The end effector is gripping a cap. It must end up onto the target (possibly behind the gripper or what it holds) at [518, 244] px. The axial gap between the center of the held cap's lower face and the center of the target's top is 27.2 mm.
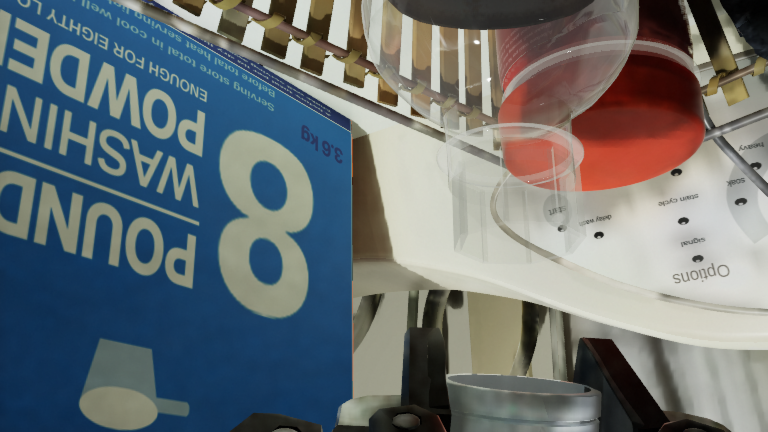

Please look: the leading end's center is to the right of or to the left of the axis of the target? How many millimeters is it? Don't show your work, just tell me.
Left, 1.7 mm
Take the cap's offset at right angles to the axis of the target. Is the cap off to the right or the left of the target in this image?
The left
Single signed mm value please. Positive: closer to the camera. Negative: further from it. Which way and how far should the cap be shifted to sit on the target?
2.6
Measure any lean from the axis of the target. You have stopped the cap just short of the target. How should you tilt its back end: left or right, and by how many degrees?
Right, 7°
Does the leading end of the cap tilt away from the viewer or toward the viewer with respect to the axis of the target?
Toward
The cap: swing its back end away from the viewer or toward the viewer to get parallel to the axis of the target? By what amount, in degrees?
Toward, 16°
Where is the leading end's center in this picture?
[518, 383]
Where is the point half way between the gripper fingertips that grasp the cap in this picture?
[504, 370]
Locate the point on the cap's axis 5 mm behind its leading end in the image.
[516, 409]
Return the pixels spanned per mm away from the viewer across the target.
1.7
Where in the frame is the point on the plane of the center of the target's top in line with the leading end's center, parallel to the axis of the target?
[509, 249]
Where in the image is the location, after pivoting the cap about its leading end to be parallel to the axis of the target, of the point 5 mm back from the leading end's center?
[519, 409]
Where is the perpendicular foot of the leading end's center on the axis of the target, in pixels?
[527, 380]
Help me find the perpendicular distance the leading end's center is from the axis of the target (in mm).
3.1 mm
